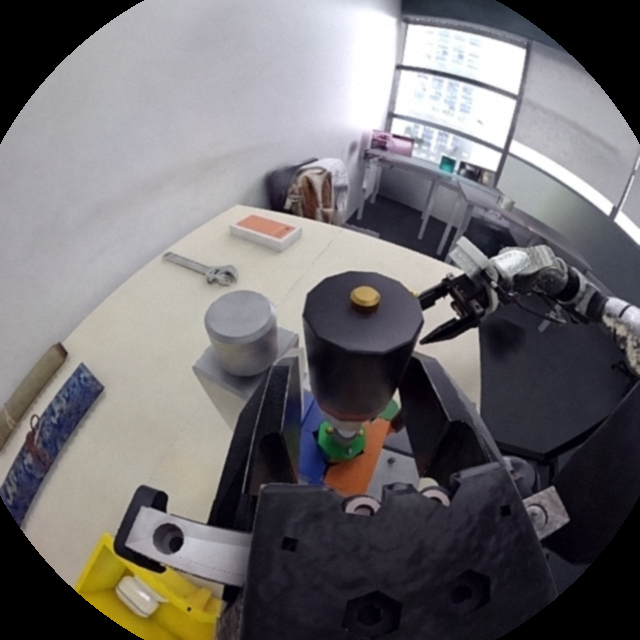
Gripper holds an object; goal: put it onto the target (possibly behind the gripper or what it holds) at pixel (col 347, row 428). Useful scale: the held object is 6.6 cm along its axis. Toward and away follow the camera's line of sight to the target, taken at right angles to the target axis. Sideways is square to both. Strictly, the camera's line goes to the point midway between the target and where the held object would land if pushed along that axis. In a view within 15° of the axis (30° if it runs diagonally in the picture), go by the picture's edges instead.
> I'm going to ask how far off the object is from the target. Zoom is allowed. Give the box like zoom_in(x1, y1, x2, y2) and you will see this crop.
zoom_in(290, 310, 430, 450)
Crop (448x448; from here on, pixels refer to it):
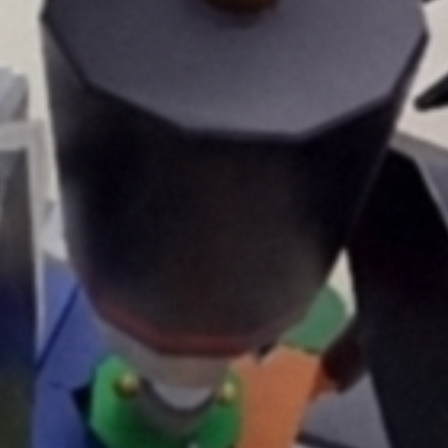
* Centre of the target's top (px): (182, 378)
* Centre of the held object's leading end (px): (192, 294)
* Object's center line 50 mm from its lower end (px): (226, 72)
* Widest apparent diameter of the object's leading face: 202 px
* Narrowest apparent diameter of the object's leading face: 179 px
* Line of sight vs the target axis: 21°
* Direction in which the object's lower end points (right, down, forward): [0.03, 0.70, 0.72]
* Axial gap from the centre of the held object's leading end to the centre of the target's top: 30.5 mm
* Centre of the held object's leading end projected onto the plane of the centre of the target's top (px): (160, 362)

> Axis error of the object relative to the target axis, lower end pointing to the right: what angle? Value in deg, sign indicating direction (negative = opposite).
7

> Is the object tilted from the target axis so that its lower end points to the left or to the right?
Right

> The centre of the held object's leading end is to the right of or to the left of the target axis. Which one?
Left

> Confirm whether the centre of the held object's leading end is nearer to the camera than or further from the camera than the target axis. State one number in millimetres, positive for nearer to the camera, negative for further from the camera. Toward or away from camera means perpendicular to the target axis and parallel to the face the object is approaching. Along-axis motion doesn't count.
-0.7
